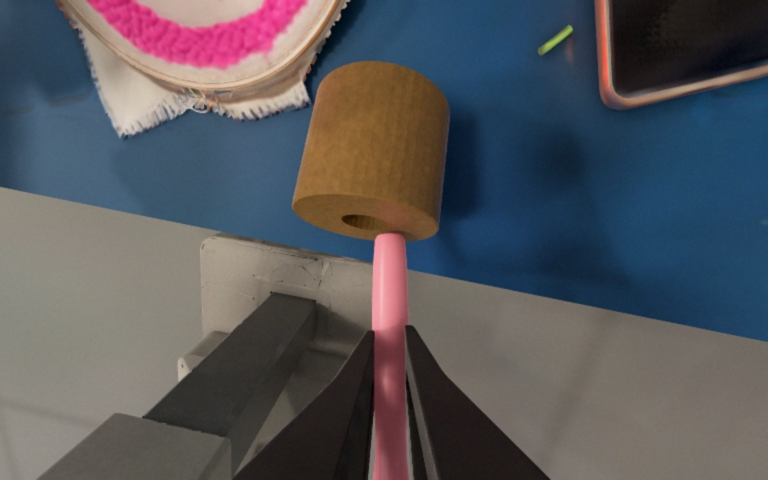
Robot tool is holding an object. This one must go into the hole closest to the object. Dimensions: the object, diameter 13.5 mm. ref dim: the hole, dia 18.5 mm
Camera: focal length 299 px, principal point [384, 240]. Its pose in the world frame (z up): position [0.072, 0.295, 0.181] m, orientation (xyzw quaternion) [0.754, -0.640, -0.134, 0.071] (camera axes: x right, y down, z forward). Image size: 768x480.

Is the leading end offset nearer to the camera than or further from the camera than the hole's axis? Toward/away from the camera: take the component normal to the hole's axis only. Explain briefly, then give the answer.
Leading end at [389, 236], hole at [365, 223]
Gap along the axis ≈ 2.7 mm
Pushed straight in, it lands at [390, 230]
Its miss has a component of 3.4 px further from the camera
Scale that way ≈ 0.71 px/mm
Offset = 3.4 / 0.71 = 4.8 mm
Answer: further
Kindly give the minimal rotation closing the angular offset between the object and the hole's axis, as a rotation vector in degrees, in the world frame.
[-4, 1, -7]
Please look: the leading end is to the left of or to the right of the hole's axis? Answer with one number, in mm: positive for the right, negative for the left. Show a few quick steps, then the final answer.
Leading end at [389, 236], hole at [365, 223]
Gap along the axis ≈ 2.7 mm
Pushed straight in, it lands at [390, 230]
Its miss has a component of 26.0 px to the right
Scale that way ≈ 2.58 px/mm
Offset = 26.0 / 2.58 = 10.1 mm
Answer: 10.1
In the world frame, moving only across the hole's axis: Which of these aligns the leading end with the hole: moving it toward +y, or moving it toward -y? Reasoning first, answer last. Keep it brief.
Move to the right ≈ -10.1 mm, along [0.00, -1.00, -0.09]
Move further from the camera ≈ -4.7 mm, along [-0.51, 0.08, -0.86]
y: -10.1 × -1.0 + -4.7 × 0.08 = 9.7 mm
Answer: +y
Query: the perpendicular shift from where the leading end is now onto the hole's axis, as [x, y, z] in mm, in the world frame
[2.4, 9.7, 5.0]
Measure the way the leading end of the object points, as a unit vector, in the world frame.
[0.85, 0.18, -0.49]
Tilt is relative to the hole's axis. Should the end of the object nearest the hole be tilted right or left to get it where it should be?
right
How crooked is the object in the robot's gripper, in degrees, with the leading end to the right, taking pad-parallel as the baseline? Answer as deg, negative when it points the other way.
0
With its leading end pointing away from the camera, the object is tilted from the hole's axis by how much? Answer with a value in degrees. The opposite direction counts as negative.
0
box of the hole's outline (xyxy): [341, 214, 389, 230]
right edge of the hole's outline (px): [389, 226]
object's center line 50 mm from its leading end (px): [390, 373]
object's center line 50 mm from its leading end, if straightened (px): [370, 372]
